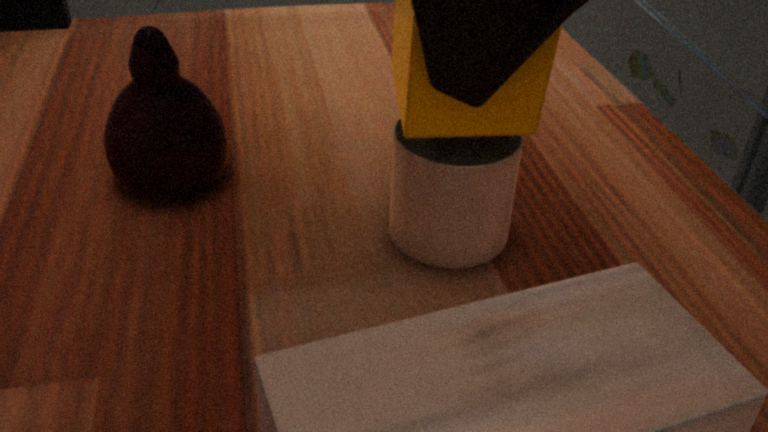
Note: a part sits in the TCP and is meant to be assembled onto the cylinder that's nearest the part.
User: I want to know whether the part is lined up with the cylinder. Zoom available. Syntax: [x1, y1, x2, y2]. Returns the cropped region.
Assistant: [330, 10, 570, 250]
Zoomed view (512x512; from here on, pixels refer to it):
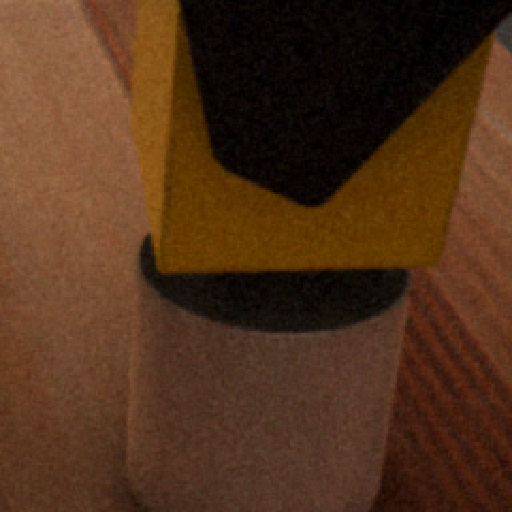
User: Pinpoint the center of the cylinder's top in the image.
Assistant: (273, 260)
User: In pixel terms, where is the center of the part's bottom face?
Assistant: (277, 191)
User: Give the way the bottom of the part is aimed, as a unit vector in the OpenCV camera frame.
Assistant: [-0.04, 0.71, 0.70]
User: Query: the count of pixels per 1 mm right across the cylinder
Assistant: 9.1
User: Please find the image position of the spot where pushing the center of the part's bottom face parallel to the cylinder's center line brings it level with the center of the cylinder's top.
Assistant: (271, 250)
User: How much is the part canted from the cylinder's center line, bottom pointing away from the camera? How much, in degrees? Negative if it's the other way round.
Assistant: 9
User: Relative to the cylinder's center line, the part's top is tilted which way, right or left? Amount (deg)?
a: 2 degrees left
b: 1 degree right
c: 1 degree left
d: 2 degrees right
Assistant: d
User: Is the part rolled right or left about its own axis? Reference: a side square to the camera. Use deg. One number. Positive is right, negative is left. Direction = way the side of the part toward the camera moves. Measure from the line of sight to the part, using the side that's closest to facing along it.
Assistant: 14
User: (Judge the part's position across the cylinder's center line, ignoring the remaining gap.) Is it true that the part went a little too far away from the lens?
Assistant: Yes
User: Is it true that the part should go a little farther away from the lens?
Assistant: No
